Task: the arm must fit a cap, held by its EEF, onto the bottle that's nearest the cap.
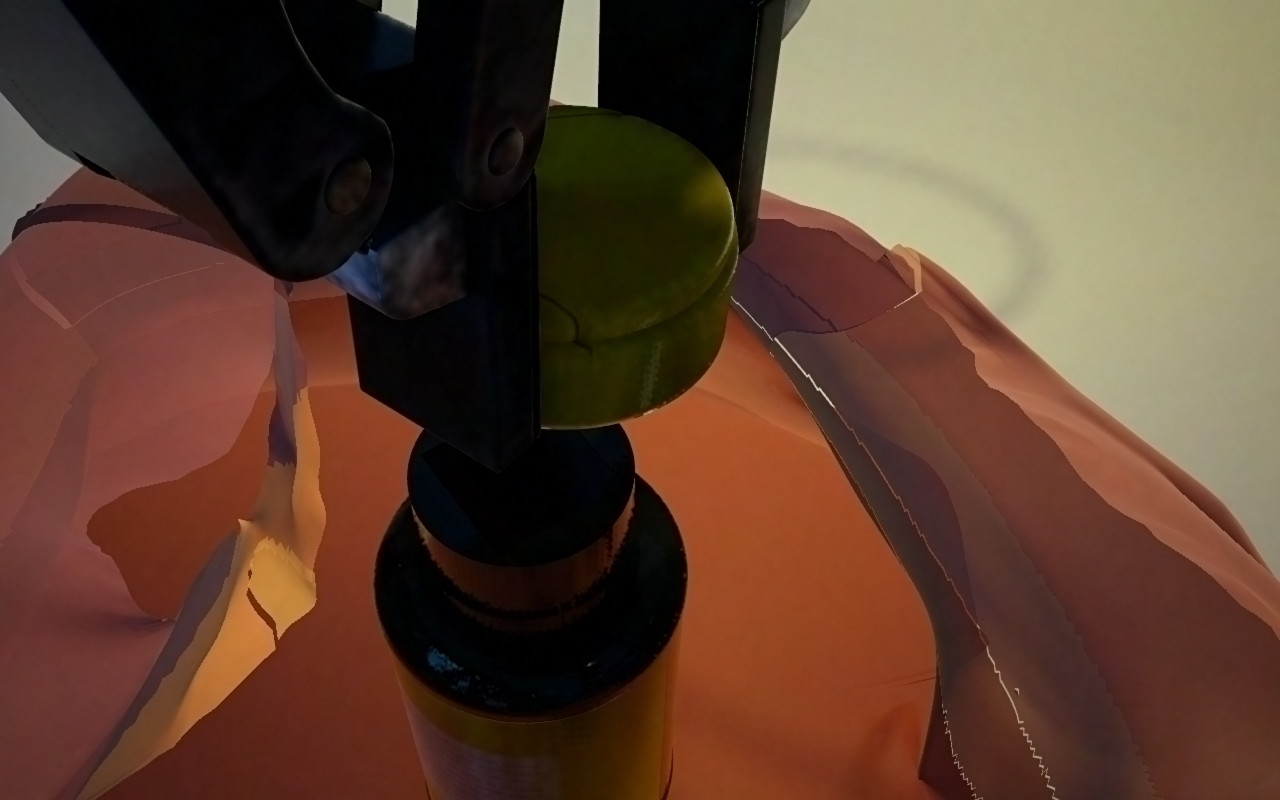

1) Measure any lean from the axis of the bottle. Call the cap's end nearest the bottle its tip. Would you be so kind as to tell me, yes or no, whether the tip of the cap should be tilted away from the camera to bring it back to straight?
Yes
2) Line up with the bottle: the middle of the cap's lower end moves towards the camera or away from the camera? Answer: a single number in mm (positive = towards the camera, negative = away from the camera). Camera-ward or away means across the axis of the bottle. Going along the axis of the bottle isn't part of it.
-1.3
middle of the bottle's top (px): (521,469)
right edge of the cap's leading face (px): (724,302)
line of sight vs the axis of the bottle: 35 deg
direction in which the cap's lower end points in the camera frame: [-0.04, 0.69, 0.73]
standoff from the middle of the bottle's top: 34.8 mm
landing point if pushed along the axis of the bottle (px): (571,472)
